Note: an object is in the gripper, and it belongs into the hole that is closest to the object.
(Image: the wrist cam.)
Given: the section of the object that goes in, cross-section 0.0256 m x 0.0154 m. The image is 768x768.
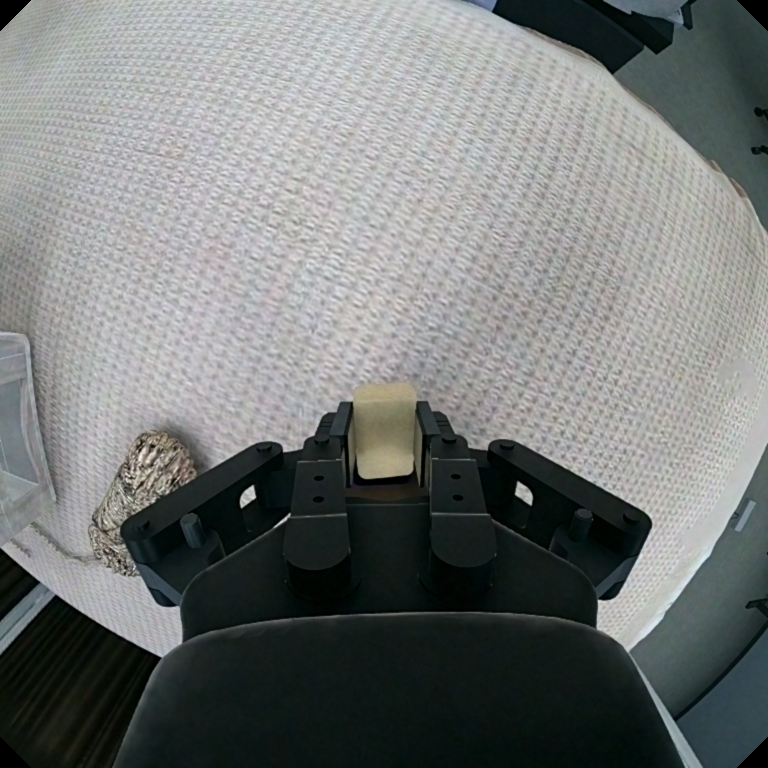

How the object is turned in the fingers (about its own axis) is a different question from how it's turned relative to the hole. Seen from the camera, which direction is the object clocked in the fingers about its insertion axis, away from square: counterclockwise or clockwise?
counterclockwise
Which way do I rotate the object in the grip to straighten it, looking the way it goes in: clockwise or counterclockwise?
clockwise
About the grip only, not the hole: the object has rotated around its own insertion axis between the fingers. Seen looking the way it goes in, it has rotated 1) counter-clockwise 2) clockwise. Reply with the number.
1
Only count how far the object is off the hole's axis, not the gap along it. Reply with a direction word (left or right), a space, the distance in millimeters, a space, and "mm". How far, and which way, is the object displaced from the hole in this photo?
right 2 mm
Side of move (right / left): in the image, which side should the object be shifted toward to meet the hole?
Left
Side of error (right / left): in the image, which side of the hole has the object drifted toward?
Right
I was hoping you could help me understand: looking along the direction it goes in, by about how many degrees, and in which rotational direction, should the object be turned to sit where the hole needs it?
5° clockwise
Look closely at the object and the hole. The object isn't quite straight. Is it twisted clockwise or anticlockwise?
anticlockwise
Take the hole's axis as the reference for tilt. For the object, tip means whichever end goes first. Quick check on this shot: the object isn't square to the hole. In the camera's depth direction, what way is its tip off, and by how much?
Toward the camera, 2°
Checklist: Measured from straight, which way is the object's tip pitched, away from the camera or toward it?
The tip is pitched 2° toward the camera.
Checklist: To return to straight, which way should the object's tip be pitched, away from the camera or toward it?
The tip should be pitched 2° away from the camera.
